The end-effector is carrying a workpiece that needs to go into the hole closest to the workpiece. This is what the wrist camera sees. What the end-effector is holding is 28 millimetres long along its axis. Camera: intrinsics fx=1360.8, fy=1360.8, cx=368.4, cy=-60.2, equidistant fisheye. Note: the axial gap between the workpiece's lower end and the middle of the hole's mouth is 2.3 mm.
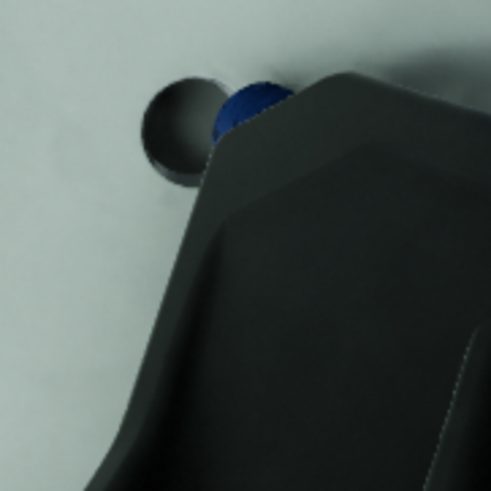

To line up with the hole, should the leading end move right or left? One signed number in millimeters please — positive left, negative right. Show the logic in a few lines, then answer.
Leading end at x=255, y=129, hole at x=197, y=132
Gap along the axis ≈ 2.3 mm
Pushed straight in, it lands at x=252, y=128
Its miss has a component of 55.2 px right
Scale that way ≈ 12.15 px/mm
Offset = 55.2 / 12.15 = 4.5 mm
=> 4.5
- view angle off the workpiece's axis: 30 deg
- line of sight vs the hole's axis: 4 deg
